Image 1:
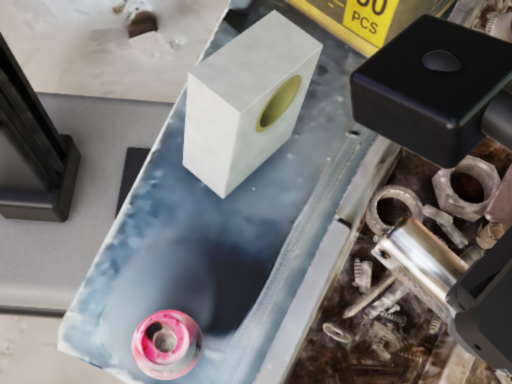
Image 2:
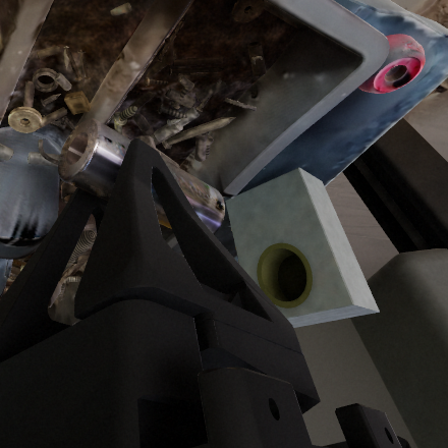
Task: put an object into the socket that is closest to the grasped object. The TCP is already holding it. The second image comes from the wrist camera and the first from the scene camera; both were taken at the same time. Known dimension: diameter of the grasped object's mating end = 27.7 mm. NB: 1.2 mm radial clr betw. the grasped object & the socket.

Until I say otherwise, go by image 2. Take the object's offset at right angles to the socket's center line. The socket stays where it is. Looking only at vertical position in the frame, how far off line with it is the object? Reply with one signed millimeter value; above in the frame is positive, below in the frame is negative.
+17.0 mm
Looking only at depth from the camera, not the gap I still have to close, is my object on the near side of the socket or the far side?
It's on the near side.
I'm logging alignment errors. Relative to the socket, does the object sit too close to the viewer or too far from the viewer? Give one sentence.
It sits too close to the viewer.
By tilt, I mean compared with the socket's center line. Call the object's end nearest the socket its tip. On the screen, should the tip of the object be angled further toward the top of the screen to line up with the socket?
Yes
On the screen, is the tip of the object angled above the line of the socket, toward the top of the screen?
No
